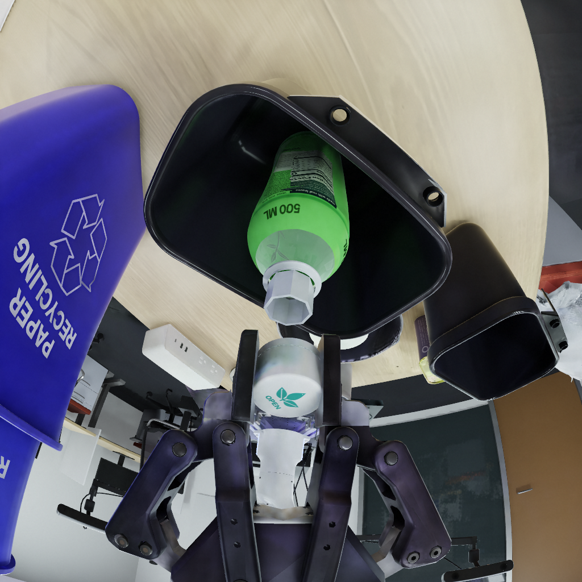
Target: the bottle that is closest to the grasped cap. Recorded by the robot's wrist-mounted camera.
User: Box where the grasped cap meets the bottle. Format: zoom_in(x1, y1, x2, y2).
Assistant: zoom_in(180, 270, 350, 440)
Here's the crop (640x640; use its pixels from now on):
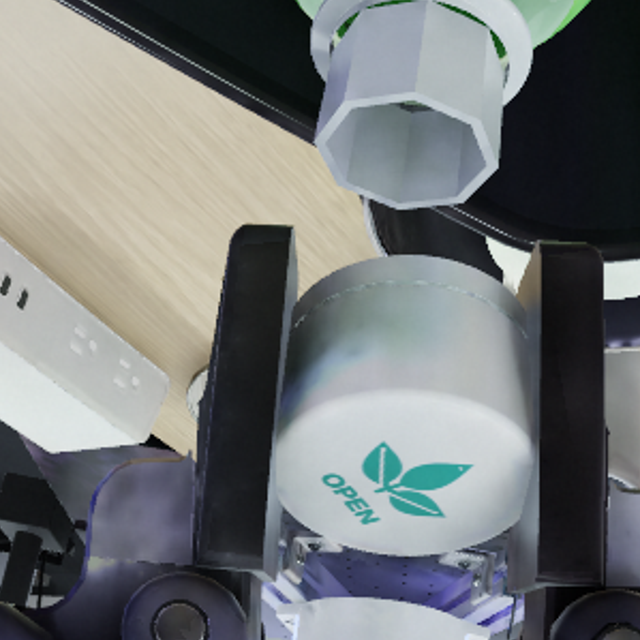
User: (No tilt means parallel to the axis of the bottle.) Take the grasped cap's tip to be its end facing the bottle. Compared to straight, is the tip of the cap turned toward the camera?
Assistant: No
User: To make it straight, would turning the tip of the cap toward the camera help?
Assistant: Yes
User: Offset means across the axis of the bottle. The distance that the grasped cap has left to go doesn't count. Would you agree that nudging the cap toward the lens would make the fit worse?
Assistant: No
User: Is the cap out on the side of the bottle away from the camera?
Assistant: Yes
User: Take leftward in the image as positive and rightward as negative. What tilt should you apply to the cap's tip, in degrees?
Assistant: -4°
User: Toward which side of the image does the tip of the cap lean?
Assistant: Left
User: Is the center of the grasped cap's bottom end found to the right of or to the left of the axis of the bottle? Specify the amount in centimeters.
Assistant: Right, 0.34 cm
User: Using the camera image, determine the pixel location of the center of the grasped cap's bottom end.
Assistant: (408, 345)
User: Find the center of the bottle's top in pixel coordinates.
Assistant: (406, 154)
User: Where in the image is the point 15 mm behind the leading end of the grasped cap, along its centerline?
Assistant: (406, 443)
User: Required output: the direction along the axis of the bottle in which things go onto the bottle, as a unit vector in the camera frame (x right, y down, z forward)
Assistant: [0.10, -0.72, 0.69]
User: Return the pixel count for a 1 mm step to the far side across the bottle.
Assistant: 4.8
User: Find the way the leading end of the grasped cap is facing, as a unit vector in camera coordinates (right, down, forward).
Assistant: [0.01, -0.54, 0.84]
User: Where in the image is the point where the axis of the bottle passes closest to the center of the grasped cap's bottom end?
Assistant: (381, 331)
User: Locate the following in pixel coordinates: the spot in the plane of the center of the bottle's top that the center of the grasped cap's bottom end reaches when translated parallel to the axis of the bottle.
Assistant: (429, 169)
